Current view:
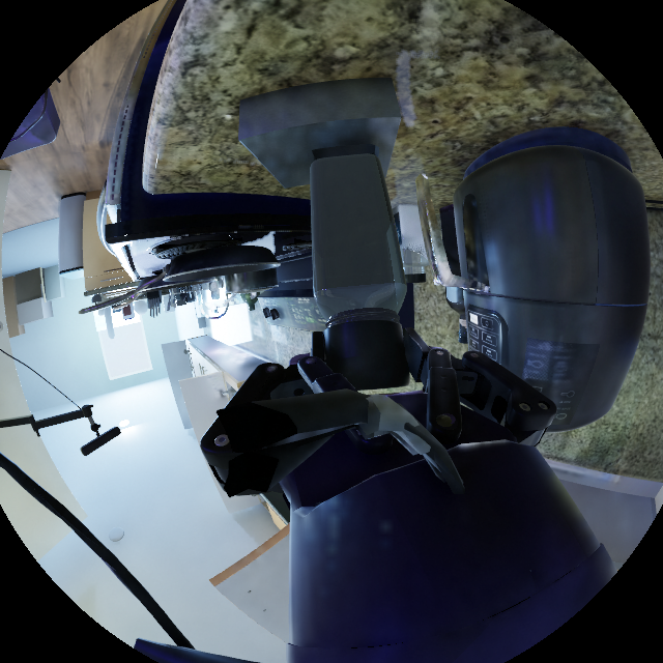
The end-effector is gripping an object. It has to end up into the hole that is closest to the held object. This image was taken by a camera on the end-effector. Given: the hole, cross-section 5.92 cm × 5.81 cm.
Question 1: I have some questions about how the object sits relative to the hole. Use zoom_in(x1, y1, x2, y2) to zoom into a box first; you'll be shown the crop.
zoom_in(150, 120, 470, 440)
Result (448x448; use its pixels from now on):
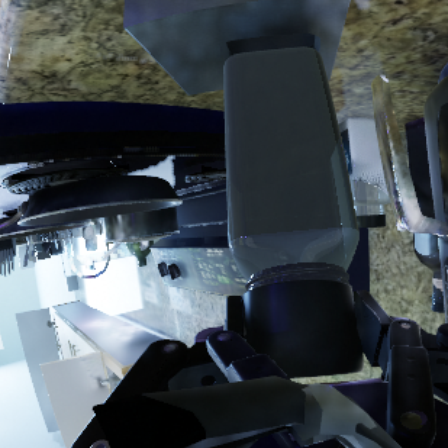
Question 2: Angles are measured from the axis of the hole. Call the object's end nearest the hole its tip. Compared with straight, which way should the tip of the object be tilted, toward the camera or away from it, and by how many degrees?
Toward the camera, 24°
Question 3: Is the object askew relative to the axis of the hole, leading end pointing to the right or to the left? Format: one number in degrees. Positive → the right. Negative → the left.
-1
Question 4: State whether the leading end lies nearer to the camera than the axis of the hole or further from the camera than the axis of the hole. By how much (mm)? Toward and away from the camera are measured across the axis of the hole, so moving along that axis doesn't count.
Unclear from this view: probably between 3.0 mm nearer and 7.0 mm further. A closer look or another angle would help.
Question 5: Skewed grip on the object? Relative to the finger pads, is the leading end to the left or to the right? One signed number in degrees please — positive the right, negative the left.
-1
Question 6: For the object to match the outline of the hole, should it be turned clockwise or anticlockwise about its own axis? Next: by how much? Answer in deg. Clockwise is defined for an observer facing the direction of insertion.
anticlockwise, 2°
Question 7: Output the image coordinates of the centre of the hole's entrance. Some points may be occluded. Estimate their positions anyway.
(272, 56)
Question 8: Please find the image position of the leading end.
(275, 79)
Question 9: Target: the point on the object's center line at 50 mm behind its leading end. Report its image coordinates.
(283, 141)
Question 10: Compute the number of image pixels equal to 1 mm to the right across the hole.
1.6
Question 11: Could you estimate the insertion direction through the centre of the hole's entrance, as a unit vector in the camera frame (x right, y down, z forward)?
[-0.08, -0.97, -0.21]
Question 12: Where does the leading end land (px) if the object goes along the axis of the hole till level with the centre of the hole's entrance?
(272, 56)
